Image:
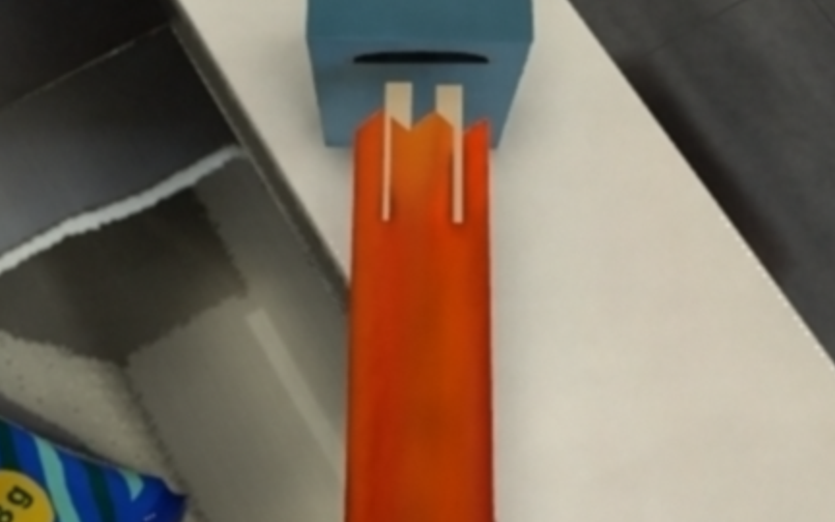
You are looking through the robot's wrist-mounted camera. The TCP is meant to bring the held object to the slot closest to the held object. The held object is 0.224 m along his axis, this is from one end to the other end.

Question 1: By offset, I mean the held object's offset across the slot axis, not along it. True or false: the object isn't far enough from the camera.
False
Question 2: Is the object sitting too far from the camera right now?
Yes
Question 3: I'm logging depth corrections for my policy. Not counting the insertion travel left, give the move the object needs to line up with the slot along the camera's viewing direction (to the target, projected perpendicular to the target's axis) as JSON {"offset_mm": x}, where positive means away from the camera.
{"offset_mm": -2}
